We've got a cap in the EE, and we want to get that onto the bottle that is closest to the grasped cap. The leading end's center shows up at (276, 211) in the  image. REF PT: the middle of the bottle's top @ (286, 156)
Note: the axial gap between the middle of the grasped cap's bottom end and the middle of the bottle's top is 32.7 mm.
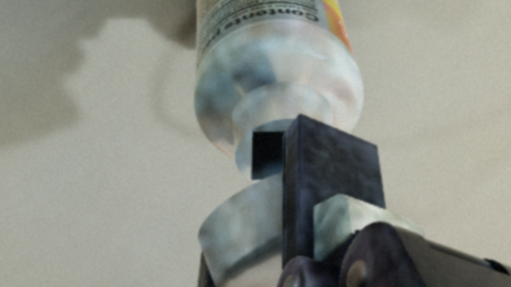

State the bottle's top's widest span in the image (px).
103
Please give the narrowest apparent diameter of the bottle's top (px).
70
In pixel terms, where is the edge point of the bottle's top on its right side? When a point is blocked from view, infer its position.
(338, 150)
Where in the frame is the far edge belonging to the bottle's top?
(290, 189)
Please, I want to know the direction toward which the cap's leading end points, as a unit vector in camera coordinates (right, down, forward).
[-0.40, -0.81, 0.44]
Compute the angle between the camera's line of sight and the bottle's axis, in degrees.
47
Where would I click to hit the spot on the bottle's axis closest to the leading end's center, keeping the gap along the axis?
(298, 246)
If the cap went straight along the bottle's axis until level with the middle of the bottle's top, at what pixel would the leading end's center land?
(266, 119)
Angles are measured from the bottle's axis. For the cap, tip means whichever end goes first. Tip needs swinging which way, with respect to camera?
Away from the camera.
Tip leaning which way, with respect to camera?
Toward the camera.
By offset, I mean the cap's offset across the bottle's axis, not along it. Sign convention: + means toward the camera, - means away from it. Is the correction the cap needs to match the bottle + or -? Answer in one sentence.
The correction is -.
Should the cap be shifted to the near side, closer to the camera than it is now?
No
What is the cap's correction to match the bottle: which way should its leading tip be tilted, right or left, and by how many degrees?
Right, 16 degrees
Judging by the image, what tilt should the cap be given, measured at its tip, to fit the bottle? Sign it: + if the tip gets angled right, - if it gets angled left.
16°
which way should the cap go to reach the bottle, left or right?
right
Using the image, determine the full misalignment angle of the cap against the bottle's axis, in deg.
23
